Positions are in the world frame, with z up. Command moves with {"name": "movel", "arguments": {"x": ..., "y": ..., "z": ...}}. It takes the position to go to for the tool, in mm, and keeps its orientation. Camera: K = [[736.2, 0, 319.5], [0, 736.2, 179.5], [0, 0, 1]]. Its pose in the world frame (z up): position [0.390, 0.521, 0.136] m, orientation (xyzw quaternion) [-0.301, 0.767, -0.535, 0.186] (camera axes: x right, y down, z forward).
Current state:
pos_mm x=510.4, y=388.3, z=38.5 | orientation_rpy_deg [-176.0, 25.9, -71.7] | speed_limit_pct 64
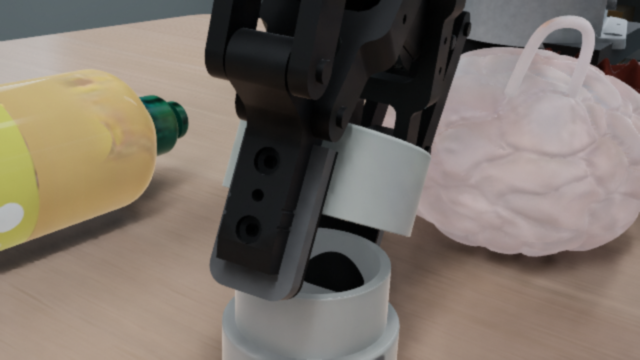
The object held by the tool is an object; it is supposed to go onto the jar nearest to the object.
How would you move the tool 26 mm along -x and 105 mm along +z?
{"name": "movel", "arguments": {"x": 484.4, "y": 388.3, "z": 143.5}}
